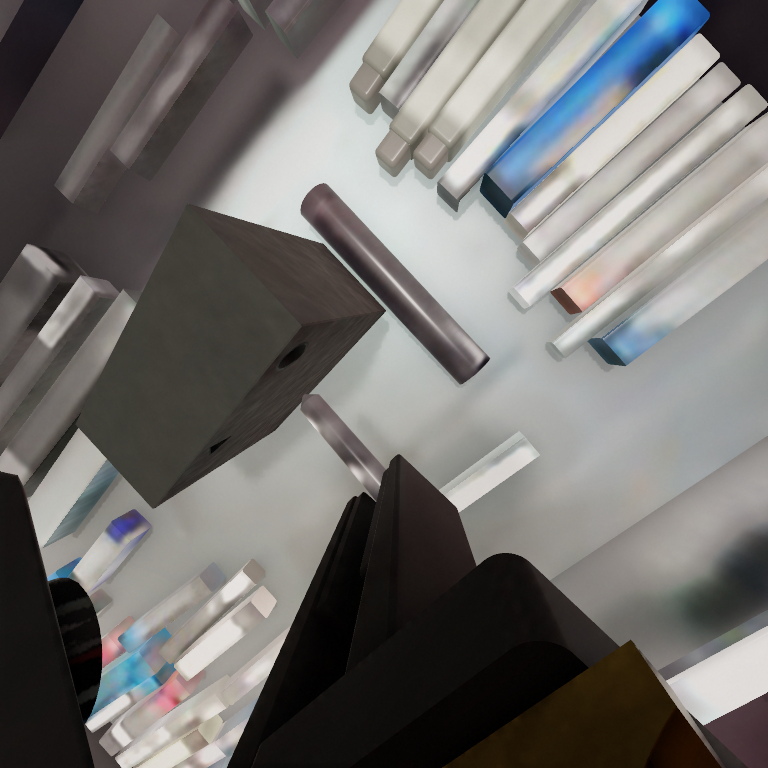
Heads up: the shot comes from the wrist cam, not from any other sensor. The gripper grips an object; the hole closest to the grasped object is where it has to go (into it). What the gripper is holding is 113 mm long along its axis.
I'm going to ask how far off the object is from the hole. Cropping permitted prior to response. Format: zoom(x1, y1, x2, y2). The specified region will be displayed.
zoom(210, 310, 380, 480)
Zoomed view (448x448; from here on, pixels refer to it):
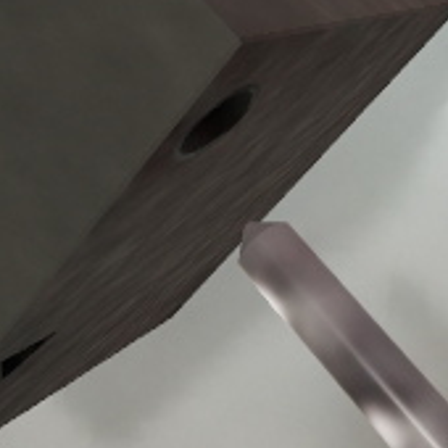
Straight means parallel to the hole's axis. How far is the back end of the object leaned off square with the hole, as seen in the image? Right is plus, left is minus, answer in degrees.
-2°
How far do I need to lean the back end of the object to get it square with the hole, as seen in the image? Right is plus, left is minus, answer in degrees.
2°
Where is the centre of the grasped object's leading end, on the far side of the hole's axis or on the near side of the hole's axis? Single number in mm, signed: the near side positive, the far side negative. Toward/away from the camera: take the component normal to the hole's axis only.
-1.9
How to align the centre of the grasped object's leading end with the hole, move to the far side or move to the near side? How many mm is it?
near side, 1.9 mm
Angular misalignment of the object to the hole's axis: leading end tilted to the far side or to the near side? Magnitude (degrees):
far side, 13°
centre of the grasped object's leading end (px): (247, 225)
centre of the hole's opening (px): (216, 122)
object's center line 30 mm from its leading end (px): (406, 409)
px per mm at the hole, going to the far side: 2.2
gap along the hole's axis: 11.6 mm
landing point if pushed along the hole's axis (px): (183, 156)
